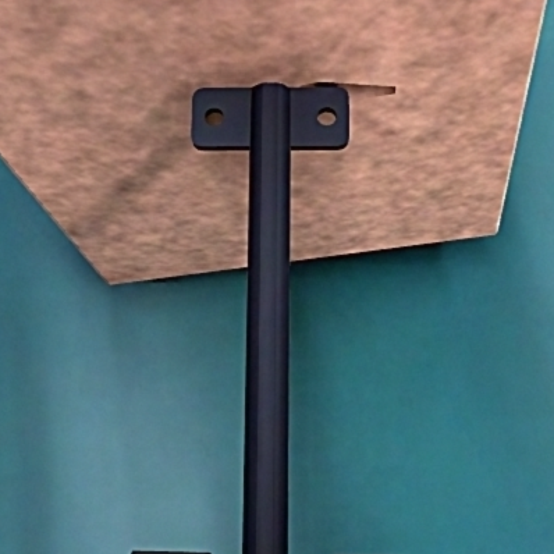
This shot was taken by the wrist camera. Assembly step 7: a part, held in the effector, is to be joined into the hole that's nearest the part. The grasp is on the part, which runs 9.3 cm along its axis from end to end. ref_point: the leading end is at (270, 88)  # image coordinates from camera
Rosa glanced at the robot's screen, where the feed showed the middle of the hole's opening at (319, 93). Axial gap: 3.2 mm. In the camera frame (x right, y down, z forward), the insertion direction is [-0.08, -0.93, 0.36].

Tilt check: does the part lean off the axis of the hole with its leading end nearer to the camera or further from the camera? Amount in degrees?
Nearer, 8.7 degrees
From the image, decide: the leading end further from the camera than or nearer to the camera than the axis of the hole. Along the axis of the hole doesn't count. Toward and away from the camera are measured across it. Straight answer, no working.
Nearer
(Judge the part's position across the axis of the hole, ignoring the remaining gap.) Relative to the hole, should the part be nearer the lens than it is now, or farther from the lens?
Farther
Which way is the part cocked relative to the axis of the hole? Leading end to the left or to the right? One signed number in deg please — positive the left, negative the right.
-5.3
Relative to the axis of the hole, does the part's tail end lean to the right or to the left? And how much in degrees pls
Left, 5.3 degrees
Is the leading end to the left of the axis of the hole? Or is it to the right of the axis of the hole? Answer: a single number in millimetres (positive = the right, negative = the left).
-5.8
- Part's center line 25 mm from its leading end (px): (268, 296)
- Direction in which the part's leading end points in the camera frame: [0.00, -0.98, 0.21]
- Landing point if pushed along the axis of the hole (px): (268, 66)
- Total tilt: 10.2 degrees
